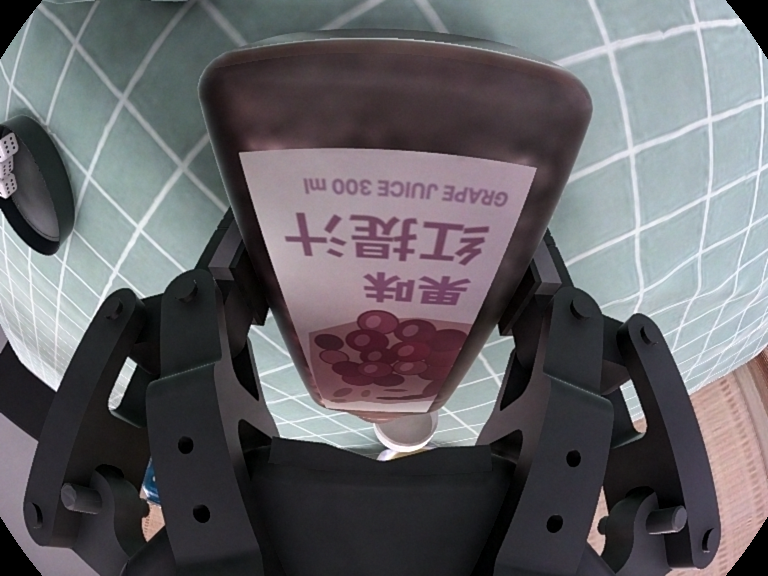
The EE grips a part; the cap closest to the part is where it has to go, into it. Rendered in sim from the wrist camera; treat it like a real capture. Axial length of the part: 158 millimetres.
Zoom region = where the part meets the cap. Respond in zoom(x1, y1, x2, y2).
zoom(180, 180, 510, 510)
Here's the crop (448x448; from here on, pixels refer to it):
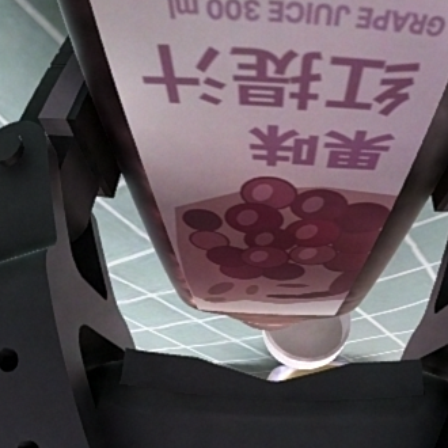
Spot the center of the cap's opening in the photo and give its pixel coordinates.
(307, 320)
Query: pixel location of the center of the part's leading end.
(268, 288)
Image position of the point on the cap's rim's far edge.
(313, 285)
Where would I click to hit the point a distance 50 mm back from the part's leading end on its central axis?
(271, 232)
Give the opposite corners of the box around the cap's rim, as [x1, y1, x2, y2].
[267, 285, 346, 358]
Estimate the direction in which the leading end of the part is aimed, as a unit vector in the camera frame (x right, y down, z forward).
[-0.03, 0.63, 0.78]
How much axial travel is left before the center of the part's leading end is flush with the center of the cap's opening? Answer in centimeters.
2.63 cm
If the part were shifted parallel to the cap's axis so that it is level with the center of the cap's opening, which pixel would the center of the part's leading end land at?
(266, 313)
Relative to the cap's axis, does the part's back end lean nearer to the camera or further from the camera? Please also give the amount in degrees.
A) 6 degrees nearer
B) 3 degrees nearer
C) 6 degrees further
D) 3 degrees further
A
